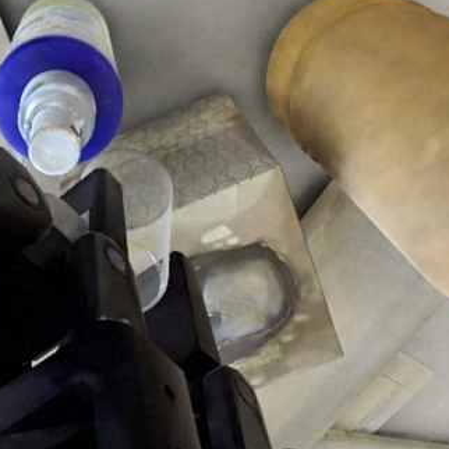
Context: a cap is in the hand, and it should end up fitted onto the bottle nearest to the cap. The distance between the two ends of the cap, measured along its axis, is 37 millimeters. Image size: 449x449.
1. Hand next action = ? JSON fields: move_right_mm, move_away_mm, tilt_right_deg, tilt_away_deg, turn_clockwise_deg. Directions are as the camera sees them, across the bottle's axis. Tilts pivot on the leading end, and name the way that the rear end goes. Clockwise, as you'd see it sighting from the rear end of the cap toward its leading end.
{"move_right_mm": -19.3, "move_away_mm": 5.2, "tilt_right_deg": 7, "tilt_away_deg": -7, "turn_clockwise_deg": 0}
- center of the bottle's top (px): [54, 151]
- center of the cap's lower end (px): [126, 190]
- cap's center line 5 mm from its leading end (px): [124, 200]
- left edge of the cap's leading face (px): [79, 189]
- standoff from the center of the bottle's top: 45 mm
